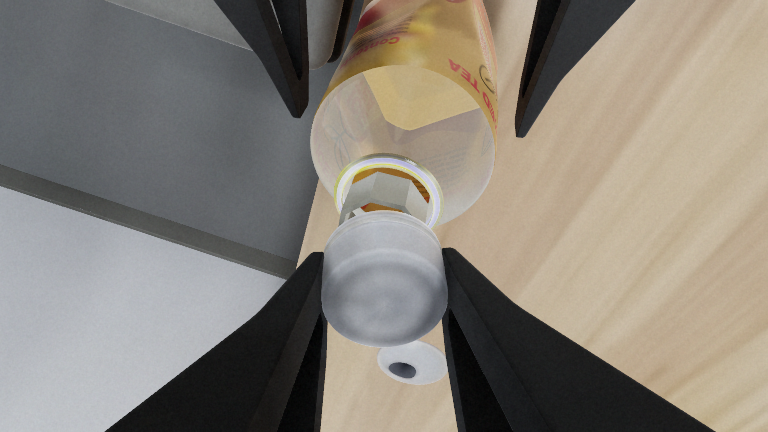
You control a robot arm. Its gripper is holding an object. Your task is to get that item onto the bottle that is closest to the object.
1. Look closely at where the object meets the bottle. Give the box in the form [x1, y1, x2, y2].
[330, 150, 510, 330]
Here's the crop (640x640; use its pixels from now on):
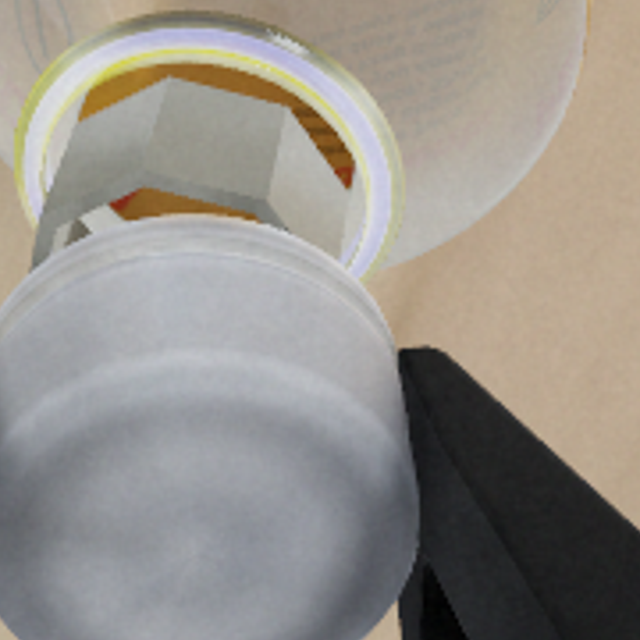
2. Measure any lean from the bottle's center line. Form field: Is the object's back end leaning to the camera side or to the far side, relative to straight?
The back end leans 8° to the camera side.
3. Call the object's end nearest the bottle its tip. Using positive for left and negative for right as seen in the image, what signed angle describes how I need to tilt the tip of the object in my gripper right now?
-10°
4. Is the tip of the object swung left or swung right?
It's swung left.
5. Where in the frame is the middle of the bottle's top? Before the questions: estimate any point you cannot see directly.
x=175, y=301
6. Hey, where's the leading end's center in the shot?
x=188, y=395
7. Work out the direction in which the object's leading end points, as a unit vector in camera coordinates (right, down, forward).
[-0.03, -0.53, 0.85]
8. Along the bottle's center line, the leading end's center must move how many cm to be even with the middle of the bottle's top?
0.95 cm
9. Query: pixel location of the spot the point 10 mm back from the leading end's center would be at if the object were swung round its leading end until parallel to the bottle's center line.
x=163, y=498
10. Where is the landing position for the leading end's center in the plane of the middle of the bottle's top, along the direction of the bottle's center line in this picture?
x=208, y=310
